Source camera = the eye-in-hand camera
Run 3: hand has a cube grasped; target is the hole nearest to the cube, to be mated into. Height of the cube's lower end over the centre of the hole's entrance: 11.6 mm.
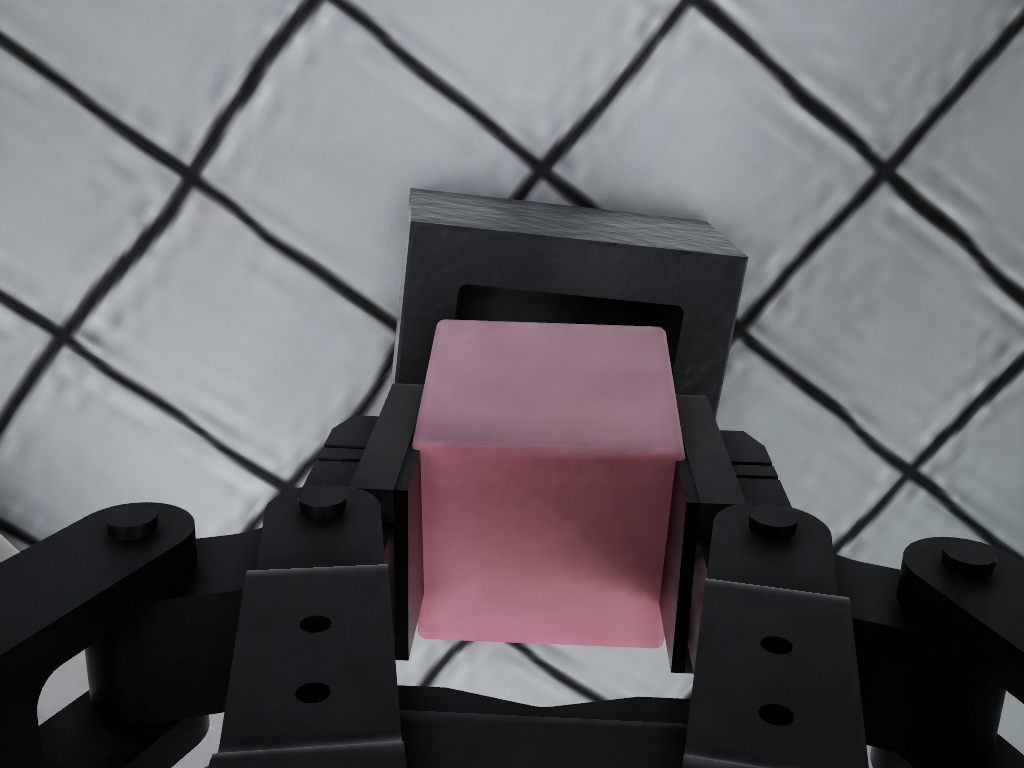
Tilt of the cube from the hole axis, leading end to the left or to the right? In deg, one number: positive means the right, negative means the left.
10
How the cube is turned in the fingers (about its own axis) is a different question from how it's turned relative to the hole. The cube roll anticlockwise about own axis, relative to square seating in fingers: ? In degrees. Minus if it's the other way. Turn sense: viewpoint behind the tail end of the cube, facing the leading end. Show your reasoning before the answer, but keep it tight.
Across its leading end, its midline runs from [438, 410] to [657, 418]
Square in the fingers, that would run from [438, 410] to [657, 418]
So it's rolled about 0°
Answer: 0
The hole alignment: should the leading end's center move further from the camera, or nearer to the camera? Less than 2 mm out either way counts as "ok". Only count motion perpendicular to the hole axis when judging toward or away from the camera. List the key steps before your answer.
Leading end at [547, 414], hole at [557, 399]
Gap along the axis ≈ 11.6 mm
Pushed straight in, it lands at [539, 387]
Its miss has a component of 17.1 px nearer to the camera
Scale that way ≈ 5.79 px/mm
Offset = 17.1 / 5.79 = 3.0 mm
Answer: Further
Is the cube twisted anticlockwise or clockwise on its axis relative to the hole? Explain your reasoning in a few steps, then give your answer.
Across its leading end, its midline runs from [438, 410] to [657, 418]
Matched to the hole, that would run from [439, 399] to [655, 428]
So it's rolled about 7° anticlockwise
Answer: Anticlockwise
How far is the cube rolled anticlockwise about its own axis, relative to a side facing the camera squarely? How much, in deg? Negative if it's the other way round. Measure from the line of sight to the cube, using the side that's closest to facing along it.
-1
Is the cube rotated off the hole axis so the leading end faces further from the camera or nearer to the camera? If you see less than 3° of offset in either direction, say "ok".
Nearer
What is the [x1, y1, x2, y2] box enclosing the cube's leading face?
[436, 316, 666, 503]
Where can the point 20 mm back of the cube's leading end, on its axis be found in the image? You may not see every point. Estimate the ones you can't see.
[545, 493]
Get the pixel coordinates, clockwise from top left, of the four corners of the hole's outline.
[459, 283], [685, 306], [648, 505], [435, 488]
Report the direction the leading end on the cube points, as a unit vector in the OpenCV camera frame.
[0.04, -0.51, 0.86]
